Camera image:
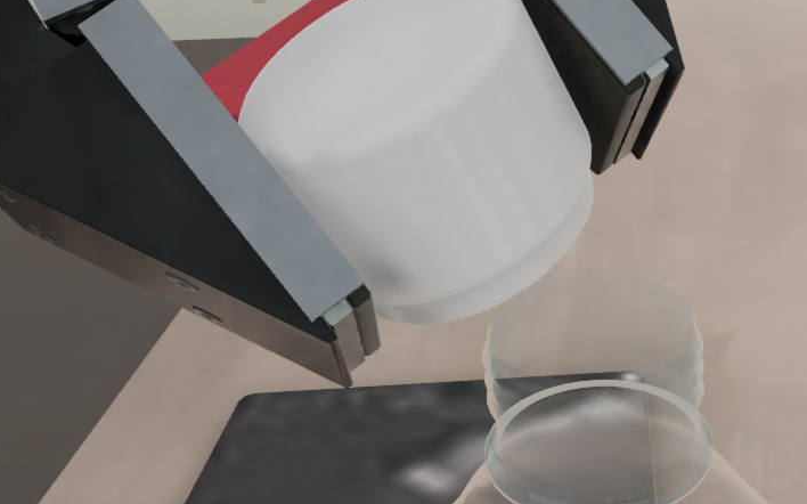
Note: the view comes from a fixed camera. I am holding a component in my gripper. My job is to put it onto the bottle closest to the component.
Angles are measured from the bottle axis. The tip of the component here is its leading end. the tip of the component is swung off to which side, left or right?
right

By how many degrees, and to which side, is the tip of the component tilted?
20° to the right

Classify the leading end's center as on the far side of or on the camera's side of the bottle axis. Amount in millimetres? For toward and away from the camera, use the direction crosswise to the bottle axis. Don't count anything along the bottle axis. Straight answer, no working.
5.5 mm to the camera's side

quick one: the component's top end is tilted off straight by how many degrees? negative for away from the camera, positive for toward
+11°

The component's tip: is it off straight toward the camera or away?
Away, by 11°.
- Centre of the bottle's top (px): x=592, y=338
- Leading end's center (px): x=473, y=231
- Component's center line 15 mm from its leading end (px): x=412, y=127
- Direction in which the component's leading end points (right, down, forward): [0.39, 0.69, 0.61]
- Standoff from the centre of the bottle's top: 18.3 mm
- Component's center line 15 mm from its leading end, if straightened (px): x=460, y=104
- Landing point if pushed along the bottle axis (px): x=487, y=370
